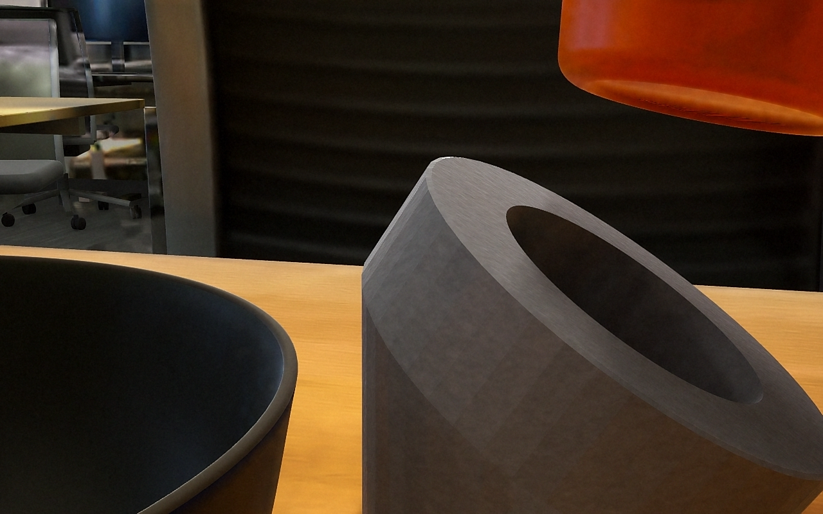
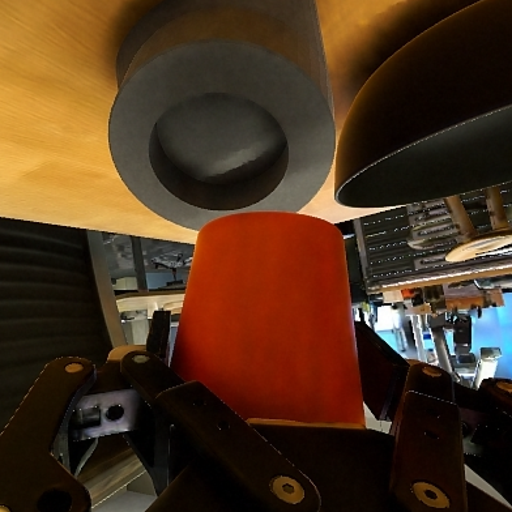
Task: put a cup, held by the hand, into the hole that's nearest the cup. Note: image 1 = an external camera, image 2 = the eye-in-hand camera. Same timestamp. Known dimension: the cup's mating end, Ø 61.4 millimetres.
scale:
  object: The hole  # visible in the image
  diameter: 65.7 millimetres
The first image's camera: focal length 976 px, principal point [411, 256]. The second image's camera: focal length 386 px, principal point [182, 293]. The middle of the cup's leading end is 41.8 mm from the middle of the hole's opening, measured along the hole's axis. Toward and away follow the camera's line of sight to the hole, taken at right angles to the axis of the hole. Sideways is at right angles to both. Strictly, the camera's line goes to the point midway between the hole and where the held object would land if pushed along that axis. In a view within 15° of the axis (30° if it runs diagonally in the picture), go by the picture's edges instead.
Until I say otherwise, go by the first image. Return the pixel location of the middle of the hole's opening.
[633, 297]

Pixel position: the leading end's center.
[709, 108]

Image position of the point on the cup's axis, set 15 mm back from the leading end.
[728, 25]

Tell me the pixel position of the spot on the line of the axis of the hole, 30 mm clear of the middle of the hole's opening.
[722, 184]

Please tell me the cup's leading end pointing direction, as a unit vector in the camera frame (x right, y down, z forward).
[-0.20, 0.98, 0.09]

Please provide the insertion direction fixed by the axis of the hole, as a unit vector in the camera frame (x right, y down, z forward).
[-0.53, 0.78, 0.33]

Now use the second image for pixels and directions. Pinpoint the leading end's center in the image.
[268, 231]

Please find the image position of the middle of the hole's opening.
[216, 160]

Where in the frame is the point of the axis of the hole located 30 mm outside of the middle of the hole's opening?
[208, 206]

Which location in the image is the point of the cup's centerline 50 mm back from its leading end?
[261, 355]

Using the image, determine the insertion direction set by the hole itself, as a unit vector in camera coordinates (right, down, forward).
[0.16, -0.84, 0.53]

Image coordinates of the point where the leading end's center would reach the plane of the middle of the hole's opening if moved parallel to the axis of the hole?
[271, 163]

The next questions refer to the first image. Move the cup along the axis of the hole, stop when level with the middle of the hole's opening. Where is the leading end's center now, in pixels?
[573, 287]

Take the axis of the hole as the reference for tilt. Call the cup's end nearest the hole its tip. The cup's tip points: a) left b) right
b

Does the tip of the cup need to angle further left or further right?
Further left

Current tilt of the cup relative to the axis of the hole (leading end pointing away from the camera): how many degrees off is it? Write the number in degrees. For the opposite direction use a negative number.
-9

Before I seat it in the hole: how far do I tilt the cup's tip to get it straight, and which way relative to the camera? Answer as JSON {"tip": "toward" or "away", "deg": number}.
{"tip": "away", "deg": 9}

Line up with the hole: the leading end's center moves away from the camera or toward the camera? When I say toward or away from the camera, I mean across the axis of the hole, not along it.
Away

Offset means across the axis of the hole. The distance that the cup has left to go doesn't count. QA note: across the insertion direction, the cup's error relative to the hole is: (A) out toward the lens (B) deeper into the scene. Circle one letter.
A

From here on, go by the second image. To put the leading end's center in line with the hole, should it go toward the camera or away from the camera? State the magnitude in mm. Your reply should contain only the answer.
Away, 0.5 mm

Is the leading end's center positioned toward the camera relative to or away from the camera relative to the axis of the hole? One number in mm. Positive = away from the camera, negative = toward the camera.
-0.5
